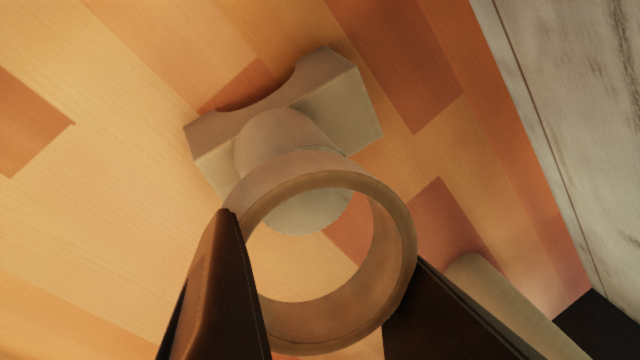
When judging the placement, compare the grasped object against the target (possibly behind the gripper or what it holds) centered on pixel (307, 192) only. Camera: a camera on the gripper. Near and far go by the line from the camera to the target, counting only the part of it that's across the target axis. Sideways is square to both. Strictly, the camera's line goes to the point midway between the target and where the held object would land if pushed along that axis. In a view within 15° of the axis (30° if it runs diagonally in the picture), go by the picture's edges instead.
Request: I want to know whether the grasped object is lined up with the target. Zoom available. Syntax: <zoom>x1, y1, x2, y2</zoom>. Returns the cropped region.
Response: <zoom>90, 60, 380, 350</zoom>
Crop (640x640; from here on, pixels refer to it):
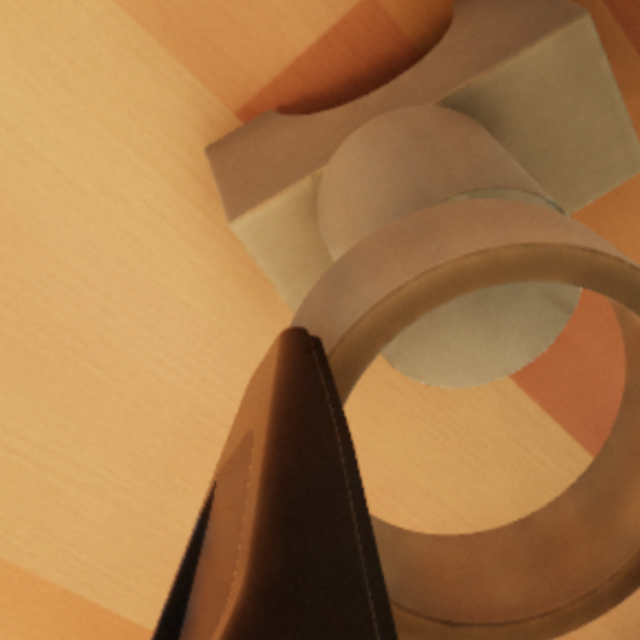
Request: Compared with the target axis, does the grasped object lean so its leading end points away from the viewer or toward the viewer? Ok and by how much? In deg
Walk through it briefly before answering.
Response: If it were straight, the grasped object would be seen about 41° from end-on
It's seen about 29° from end-on
Its rear end leans 41 - 29 = 12° toward the viewer, so its leading end points away from the viewer
So: Away, 12°
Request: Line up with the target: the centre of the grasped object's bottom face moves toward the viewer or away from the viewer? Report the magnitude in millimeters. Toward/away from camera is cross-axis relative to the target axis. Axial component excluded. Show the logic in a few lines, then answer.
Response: Leading end at (474, 390), target at (480, 293)
Gap along the axis ≈ 22.3 mm
Pushed straight on, it lands at (411, 282)
Its miss has a component of 46.3 px toward the viewer
Scale that way ≈ 6.69 px/mm
Offset = 46.3 / 6.69 = 6.9 mm
So: Away, 6.9 mm
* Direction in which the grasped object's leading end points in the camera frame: [-0.29, -0.30, 0.91]
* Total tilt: 12°
